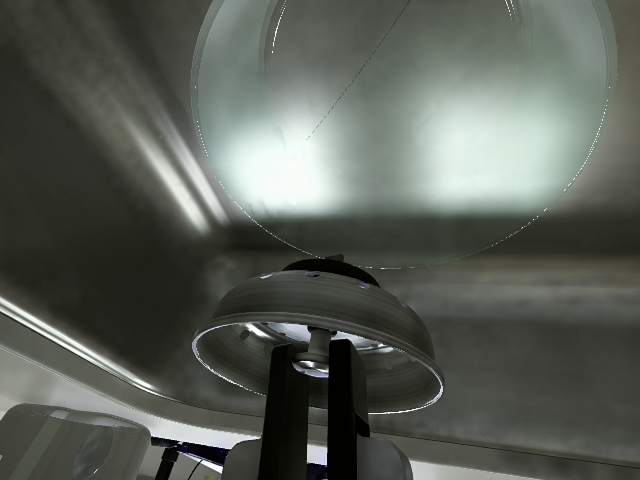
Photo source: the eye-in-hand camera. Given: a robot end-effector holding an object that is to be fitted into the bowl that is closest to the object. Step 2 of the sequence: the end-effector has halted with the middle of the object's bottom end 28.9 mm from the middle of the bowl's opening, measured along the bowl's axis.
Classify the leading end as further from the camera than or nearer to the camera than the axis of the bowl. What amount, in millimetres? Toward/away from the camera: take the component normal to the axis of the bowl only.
further, 30.1 mm
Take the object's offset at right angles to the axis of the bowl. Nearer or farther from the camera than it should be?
farther
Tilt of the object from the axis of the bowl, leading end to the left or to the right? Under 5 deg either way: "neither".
neither
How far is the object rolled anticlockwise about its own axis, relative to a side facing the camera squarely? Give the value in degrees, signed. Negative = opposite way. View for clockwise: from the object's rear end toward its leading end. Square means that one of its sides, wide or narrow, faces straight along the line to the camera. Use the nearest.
30.7
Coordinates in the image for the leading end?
(334, 256)
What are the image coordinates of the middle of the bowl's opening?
(377, 158)
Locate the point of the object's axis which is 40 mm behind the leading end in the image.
(318, 350)
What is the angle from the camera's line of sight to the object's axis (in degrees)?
53.8 deg
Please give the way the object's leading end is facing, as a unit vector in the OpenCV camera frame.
[0.16, -0.77, 0.62]
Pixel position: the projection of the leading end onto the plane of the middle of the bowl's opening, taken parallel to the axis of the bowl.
(342, 208)
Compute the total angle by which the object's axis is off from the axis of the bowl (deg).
0.7 deg
